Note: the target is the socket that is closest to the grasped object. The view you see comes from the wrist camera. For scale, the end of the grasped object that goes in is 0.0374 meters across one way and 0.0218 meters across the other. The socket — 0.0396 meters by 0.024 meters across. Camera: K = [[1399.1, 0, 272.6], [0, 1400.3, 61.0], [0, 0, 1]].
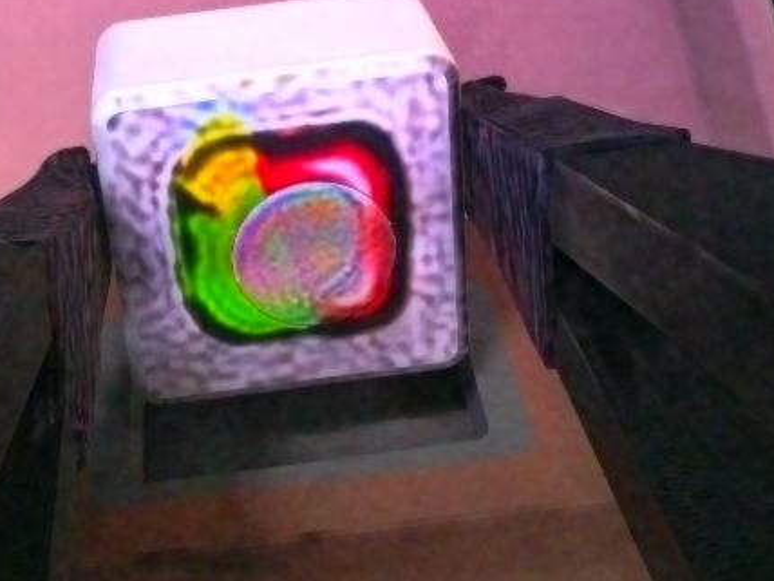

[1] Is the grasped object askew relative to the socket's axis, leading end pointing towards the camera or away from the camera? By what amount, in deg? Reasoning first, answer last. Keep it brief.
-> If it were straight, the grasped object would be seen about 48° from end-on
It's seen about 57° from end-on
Its tail end leans 57 - 48 = 9° away from the camera, so its leading end points towards the camera
Answer: 9 deg towards
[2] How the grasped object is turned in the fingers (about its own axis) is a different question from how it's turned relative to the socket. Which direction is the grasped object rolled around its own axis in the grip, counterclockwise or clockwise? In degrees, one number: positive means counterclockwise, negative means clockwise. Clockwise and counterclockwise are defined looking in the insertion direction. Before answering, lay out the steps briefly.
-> Across its leading end, its midline runs from (141, 360) to (449, 322)
Square in the fingers, that would run from (141, 360) to (449, 322)
So it's rolled about 0°
Answer: 0
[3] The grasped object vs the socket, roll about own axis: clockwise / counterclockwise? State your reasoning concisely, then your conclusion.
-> Across its leading end, its midline runs from (141, 360) to (449, 322)
Matched to the socket, that would run from (141, 358) to (450, 324)
So it's rolled about 2° counterclockwise
Answer: Counterclockwise
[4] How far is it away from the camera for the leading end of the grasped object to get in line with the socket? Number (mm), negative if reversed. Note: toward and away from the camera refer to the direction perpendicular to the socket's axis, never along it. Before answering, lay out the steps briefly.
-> Leading end at (296, 341), socket at (301, 383)
Gap along the axis ≈ 3.4 mm
Pushed straight in, it lands at (298, 362)
Its miss has a component of 21.0 px away from the camera
Scale that way ≈ 6.07 px/mm
Offset = 21.0 / 6.07 = 3.5 mm
Answer: -3.5
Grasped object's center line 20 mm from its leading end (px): (281, 187)
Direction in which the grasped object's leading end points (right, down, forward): [0.09, 0.93, 0.36]
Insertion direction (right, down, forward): [0.09, 0.85, 0.51]
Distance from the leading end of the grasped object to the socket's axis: 3.5 mm
